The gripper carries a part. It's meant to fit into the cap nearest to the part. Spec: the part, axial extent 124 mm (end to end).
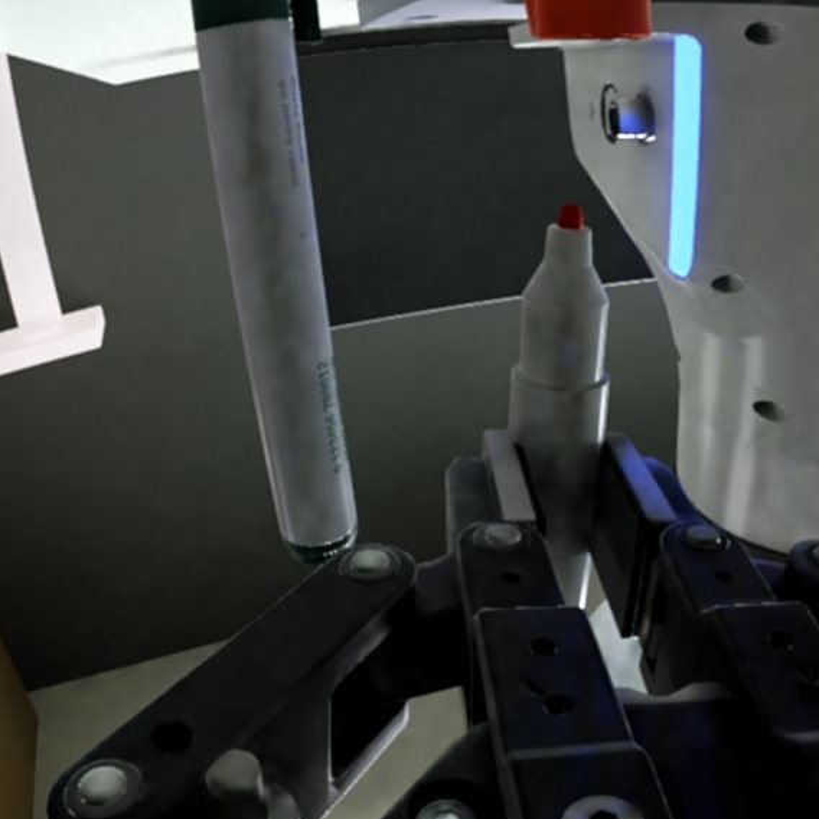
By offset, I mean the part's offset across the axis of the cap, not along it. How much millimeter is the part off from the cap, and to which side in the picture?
5.1 mm to the left

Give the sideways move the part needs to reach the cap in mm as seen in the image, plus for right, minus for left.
+5.1 mm

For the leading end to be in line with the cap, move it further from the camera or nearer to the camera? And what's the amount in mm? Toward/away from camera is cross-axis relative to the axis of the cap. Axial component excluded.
Can't tell exactly from this view: somewhere between 17.0 mm nearer and 6.0 mm further. A closer look or another angle would help.

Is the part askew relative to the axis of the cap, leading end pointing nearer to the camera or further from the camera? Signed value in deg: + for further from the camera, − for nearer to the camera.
0
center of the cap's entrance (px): (593, 36)
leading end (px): (570, 204)
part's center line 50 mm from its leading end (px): (553, 472)
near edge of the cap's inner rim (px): (594, 35)
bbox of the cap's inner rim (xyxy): [543, 34, 643, 39]
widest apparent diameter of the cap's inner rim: 100 px
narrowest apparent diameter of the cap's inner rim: 4 px
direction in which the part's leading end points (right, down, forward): [0.00, -0.84, -0.54]

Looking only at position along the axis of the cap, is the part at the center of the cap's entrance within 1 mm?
no
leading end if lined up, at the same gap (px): (603, 212)
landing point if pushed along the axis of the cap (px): (560, 40)
